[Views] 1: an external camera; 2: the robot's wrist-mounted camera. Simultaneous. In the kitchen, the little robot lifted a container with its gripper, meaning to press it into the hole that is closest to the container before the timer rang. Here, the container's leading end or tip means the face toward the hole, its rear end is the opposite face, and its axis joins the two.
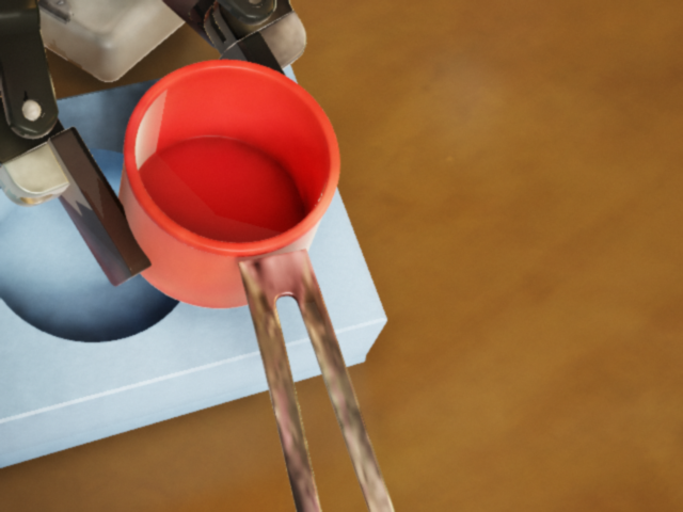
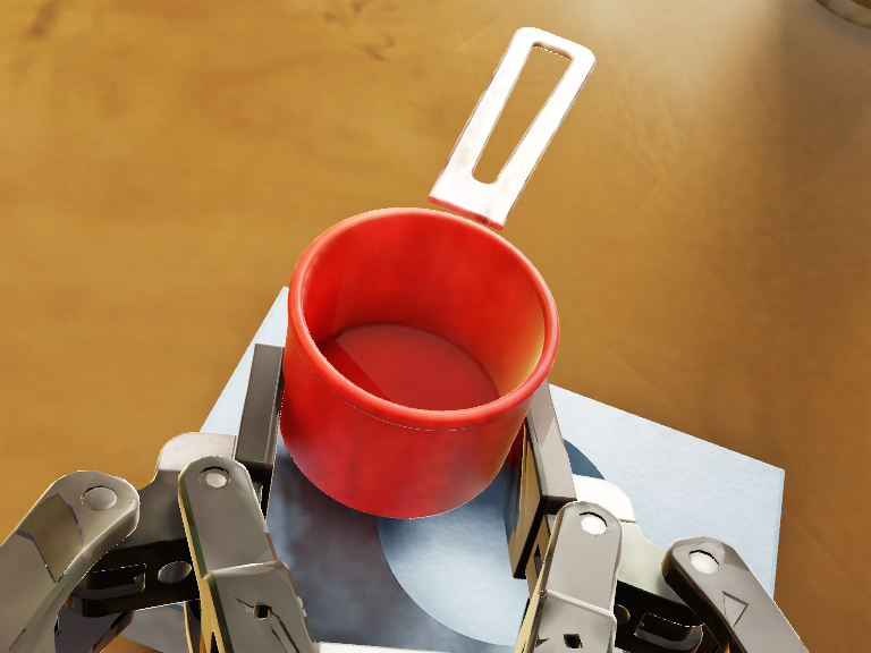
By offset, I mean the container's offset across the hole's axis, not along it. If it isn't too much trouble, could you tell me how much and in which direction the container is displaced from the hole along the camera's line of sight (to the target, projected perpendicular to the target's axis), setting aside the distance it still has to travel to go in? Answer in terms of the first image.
7 mm away from the camera
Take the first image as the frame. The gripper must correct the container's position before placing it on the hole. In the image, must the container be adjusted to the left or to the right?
To the left
